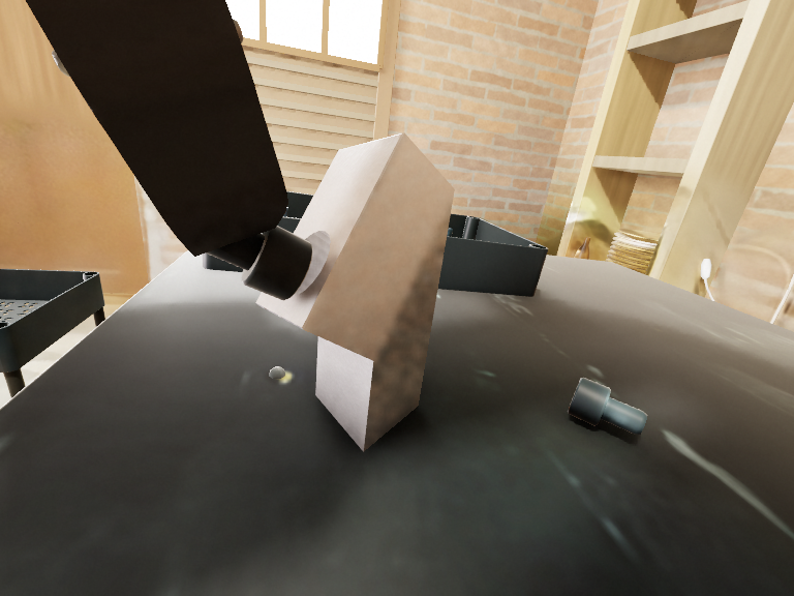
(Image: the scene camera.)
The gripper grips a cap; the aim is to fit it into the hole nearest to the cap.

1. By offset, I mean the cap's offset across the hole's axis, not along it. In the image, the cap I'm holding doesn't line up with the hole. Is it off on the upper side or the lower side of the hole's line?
lower

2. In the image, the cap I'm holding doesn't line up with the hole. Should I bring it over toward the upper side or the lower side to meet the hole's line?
upper

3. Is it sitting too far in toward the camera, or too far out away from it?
Too far in toward the camera

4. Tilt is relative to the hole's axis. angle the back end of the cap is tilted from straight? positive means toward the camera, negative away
-9°

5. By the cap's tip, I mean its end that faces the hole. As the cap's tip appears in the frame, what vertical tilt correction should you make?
Tip tilted down
